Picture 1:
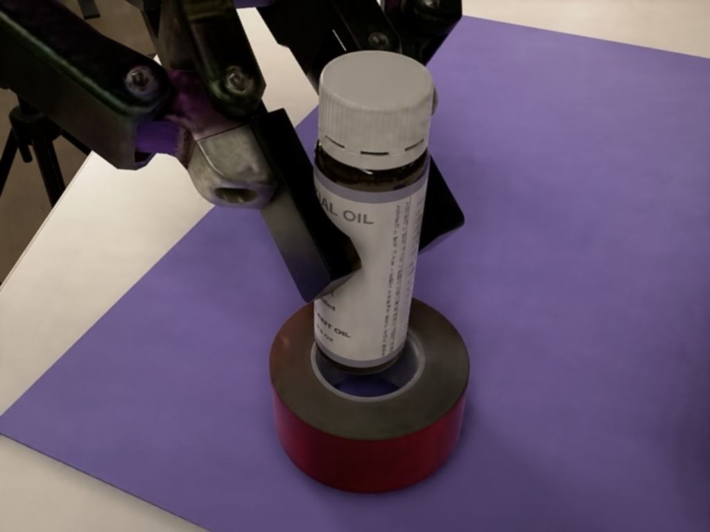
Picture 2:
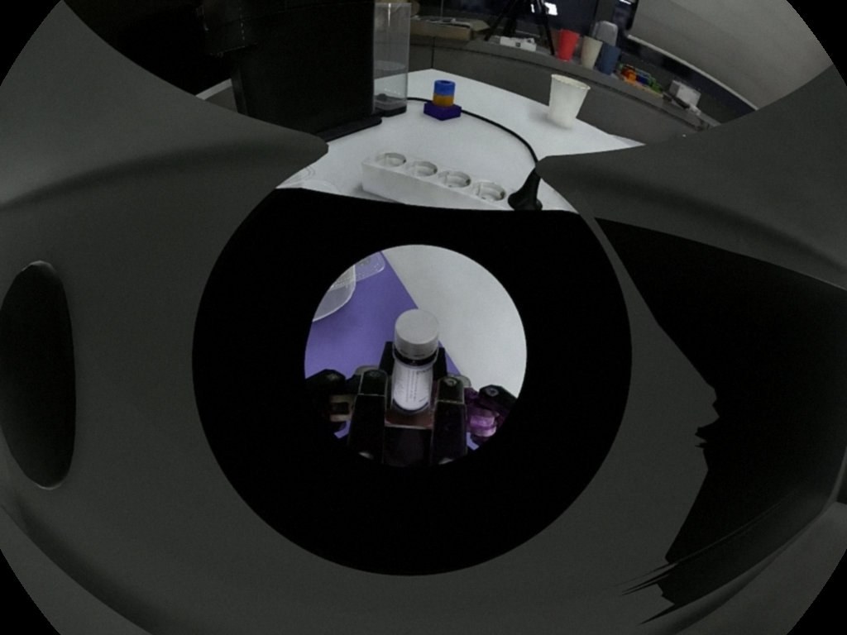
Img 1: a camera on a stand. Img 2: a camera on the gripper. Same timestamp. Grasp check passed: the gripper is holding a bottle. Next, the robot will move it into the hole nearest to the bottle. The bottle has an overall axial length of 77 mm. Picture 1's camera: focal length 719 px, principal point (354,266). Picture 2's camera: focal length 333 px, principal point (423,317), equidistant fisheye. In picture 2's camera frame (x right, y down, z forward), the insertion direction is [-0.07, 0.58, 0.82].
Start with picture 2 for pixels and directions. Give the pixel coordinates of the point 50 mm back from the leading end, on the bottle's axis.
(414,355)

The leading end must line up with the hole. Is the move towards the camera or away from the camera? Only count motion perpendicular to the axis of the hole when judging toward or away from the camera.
away

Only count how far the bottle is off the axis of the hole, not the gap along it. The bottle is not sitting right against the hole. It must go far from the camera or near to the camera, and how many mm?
Far from the camera, by 3.3 mm.

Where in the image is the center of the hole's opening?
(411,393)

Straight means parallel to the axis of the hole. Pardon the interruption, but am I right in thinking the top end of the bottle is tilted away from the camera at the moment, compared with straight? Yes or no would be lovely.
Yes

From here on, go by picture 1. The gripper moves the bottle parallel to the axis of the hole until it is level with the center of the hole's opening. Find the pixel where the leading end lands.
(359,347)

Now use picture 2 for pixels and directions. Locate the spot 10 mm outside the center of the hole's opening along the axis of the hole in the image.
(411,387)

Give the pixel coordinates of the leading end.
(411,396)

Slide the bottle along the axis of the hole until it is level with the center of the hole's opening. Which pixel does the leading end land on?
(410,397)

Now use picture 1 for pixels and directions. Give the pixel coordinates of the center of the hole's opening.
(366,355)

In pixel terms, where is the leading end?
(359,340)

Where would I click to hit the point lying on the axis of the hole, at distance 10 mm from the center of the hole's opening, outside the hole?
(367,328)

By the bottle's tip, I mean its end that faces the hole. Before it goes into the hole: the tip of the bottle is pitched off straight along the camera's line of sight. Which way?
Away from the lens
